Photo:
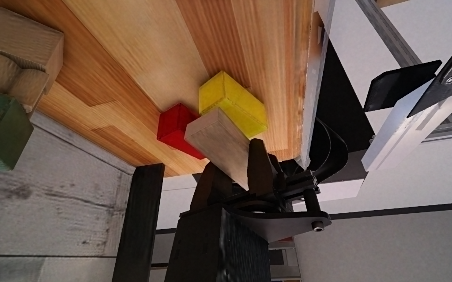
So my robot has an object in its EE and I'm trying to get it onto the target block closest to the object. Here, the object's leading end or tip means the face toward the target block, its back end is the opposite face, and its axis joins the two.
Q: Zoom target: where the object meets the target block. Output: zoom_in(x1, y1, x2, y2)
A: zoom_in(180, 50, 310, 180)
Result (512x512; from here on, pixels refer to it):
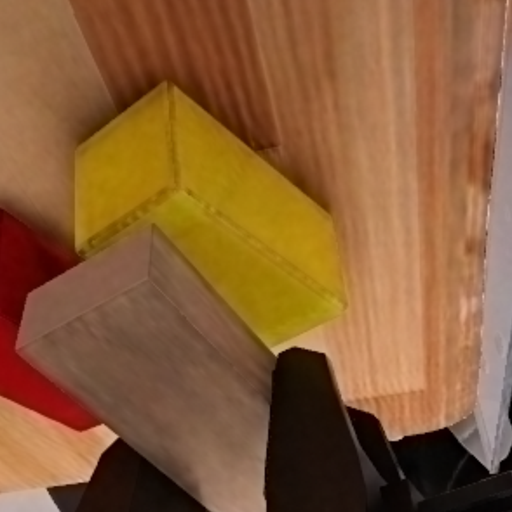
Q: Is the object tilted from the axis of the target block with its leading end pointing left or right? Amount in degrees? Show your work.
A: Leading end at (230, 398)
10 mm back along its center line: (231, 437)
If it were straight, that would be at (234, 443)
The difference has a component of 2.3 px left
At about 5.14 px/mm, that's 2.3 / 5.14 = 0.4 mm
Its back end leans asin(0.4 / 10) = 2° that way, so its leading end points right
Answer: right, 2°
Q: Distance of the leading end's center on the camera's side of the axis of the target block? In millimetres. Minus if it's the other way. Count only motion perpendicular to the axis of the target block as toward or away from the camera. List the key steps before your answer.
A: Leading end at (230, 398), target block at (221, 287)
Gap along the axis ≈ 24.9 mm
Pushed straight on, it lands at (222, 297)
Its miss has a component of 10.5 px farther from the camera
Scale that way ≈ 2.63 px/mm
Offset = 10.5 / 2.63 = 4.0 mm
Answer: -4.0
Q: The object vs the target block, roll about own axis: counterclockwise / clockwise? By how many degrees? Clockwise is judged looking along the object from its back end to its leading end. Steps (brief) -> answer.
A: Across its leading end, its midline runs from (174, 422) to (291, 372)
Matched to the target block, that would run from (179, 426) to (287, 367)
So it's rolled about 6° clockwise
Answer: clockwise, 6°
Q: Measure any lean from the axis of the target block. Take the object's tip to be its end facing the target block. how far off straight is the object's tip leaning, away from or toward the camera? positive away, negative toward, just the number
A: +14°
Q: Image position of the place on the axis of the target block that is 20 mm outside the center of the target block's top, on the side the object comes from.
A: (228, 368)
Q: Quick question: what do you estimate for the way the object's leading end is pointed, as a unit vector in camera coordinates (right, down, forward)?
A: [0.02, -0.72, 0.69]
